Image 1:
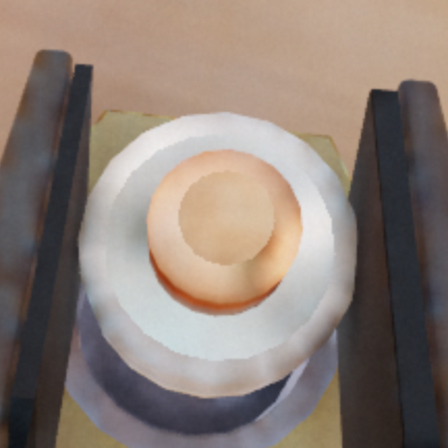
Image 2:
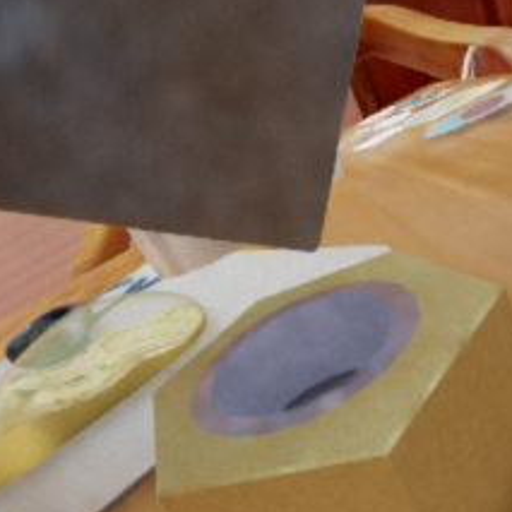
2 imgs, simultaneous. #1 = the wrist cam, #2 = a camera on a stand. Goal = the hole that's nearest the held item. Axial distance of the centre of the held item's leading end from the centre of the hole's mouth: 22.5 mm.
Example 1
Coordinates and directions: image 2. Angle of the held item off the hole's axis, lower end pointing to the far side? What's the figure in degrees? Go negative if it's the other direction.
-1

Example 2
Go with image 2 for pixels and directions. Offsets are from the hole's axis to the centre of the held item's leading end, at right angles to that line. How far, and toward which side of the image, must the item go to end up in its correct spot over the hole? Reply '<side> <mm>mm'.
left 2.7mm

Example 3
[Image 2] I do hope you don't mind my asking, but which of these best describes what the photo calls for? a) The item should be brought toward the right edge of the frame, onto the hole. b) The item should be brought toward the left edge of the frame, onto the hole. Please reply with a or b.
b

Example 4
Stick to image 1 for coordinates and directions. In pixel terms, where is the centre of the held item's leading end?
[212, 270]

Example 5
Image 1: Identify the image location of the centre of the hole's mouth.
[195, 314]

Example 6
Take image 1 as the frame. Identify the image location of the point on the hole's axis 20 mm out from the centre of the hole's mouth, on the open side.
[204, 294]

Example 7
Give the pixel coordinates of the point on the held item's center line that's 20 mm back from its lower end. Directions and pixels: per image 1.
[219, 244]

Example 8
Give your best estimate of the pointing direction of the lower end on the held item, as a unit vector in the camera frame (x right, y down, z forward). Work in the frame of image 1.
[0.06, 0.19, 0.98]

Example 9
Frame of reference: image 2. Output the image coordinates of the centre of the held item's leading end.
[247, 220]

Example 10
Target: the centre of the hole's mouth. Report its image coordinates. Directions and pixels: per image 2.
[297, 348]

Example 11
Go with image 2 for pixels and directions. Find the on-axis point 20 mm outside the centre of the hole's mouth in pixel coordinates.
[239, 243]

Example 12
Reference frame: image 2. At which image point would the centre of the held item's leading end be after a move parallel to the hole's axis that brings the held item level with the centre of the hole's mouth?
[311, 340]

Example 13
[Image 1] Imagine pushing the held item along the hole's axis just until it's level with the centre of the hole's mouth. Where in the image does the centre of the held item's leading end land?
[201, 296]

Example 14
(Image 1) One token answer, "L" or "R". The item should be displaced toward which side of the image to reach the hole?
L

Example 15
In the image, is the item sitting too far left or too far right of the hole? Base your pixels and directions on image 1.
Right
